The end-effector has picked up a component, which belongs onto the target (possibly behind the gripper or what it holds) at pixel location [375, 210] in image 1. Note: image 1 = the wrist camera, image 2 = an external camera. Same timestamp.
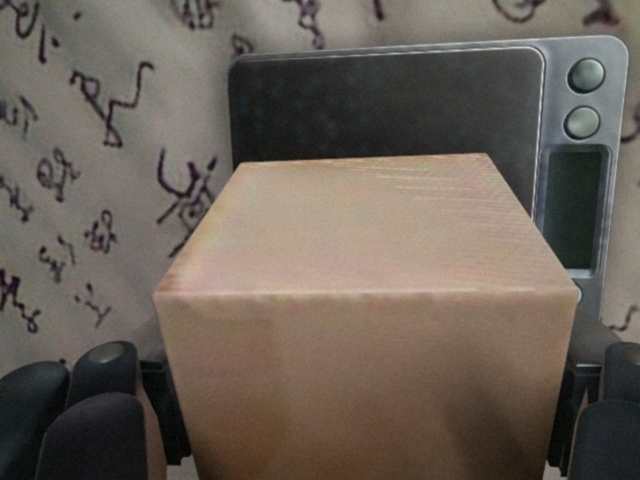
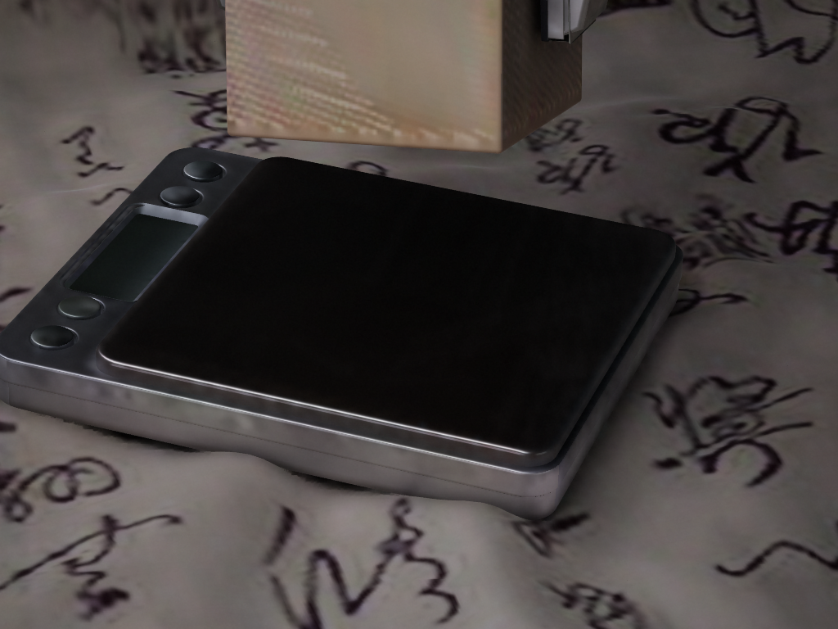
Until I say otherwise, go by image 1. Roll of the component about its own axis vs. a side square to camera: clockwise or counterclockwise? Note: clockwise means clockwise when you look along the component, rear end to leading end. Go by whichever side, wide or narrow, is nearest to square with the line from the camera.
counterclockwise
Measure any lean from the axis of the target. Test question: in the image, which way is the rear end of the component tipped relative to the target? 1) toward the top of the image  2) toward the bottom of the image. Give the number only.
2
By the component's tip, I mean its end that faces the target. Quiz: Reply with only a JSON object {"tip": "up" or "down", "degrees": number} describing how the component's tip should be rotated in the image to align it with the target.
{"tip": "down", "degrees": 13}
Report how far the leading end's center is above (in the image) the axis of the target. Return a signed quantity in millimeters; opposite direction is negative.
-7.2
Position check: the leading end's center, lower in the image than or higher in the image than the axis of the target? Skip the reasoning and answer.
lower
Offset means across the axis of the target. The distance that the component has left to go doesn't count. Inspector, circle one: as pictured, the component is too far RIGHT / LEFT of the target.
Right
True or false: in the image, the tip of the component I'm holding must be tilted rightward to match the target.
True
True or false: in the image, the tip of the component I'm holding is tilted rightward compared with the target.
False
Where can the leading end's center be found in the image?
[363, 263]
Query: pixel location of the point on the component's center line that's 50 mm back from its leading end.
[362, 401]
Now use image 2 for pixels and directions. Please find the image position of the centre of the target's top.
[396, 291]
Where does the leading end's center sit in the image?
[408, 118]
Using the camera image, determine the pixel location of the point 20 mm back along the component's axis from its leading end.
[408, 25]
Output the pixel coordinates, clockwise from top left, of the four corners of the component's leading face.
[225, 136], [324, 86], [582, 102], [501, 155]
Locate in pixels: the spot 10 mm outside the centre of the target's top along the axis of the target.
[398, 250]
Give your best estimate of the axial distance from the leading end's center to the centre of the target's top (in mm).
37.8 mm
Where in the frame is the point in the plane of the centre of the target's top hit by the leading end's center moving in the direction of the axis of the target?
[401, 274]
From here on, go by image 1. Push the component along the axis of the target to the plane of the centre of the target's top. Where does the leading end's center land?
[379, 232]
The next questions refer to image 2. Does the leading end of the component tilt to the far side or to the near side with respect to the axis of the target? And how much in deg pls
near side, 15°
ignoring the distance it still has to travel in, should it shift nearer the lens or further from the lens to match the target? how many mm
nearer the lens, 7.4 mm
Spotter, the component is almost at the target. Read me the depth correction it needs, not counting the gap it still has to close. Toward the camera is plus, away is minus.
+7.4 mm
